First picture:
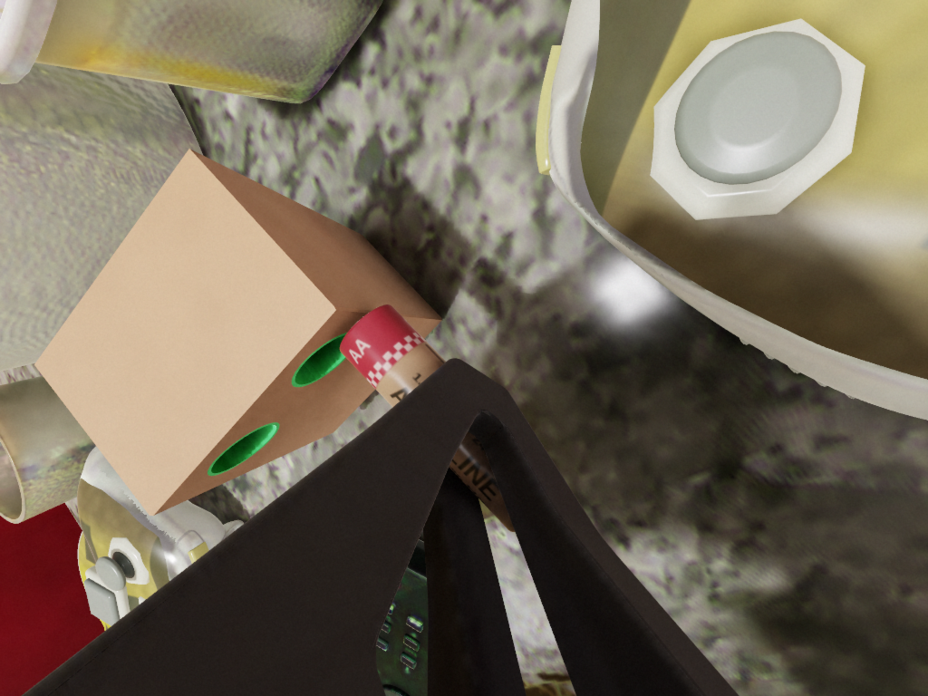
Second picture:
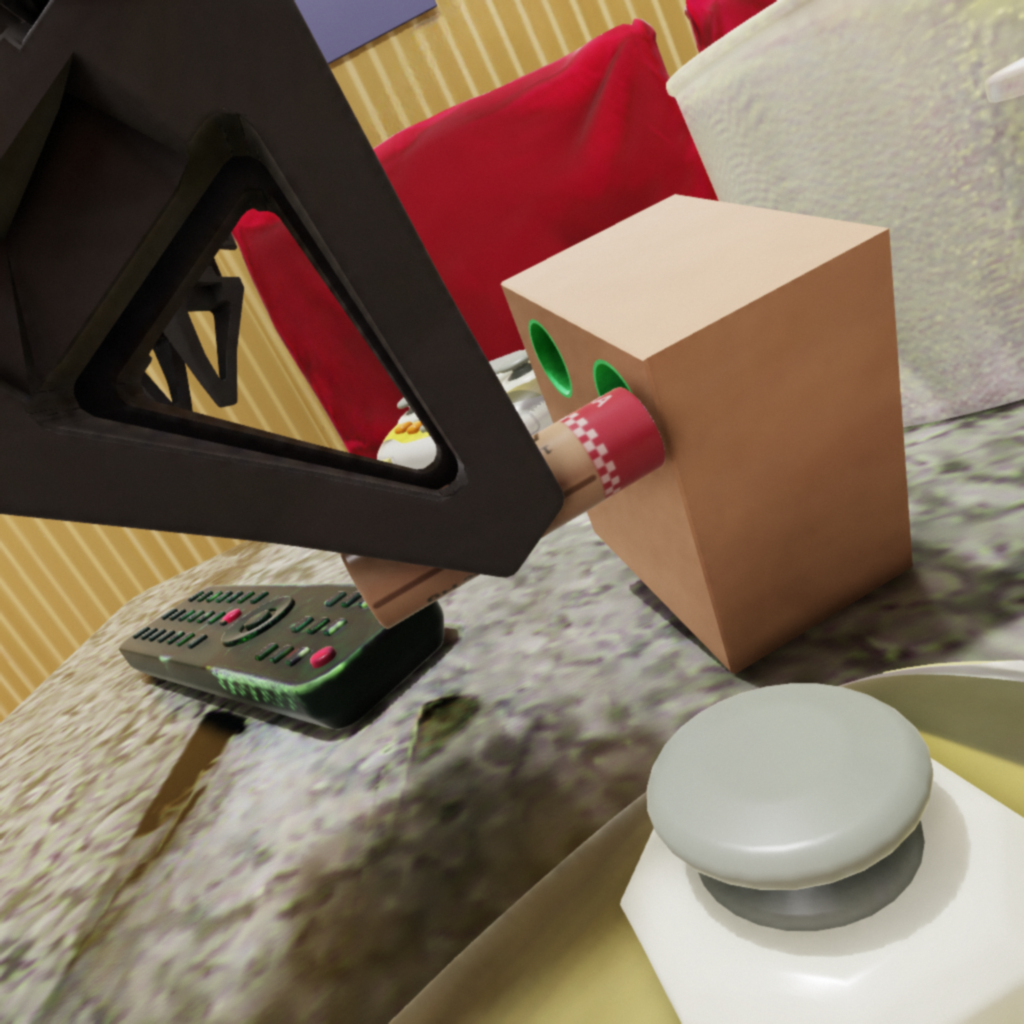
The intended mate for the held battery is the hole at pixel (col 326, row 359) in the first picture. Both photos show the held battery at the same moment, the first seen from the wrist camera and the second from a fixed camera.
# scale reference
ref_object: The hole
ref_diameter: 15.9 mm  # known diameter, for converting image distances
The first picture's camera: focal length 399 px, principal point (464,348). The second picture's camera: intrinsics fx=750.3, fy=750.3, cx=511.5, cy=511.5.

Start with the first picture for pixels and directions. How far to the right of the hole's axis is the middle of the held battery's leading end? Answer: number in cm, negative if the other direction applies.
+1.05
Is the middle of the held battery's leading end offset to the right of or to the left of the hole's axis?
Right
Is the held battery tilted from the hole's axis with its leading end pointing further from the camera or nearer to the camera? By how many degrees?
Nearer, 1 degree
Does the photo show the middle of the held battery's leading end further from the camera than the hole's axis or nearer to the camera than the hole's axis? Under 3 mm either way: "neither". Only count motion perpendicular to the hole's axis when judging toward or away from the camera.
Nearer
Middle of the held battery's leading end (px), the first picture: (362,324)
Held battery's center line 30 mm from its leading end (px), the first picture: (462,428)
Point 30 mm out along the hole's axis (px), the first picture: (418,461)
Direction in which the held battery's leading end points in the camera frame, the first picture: [-0.70, -0.71, 0.10]
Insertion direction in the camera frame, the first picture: [-0.69, -0.72, 0.12]
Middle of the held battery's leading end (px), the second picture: (646,422)
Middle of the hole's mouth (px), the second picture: (620,406)
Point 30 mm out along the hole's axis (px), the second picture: (466,489)
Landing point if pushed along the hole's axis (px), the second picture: (653,418)
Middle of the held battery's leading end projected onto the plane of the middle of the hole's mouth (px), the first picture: (357,319)
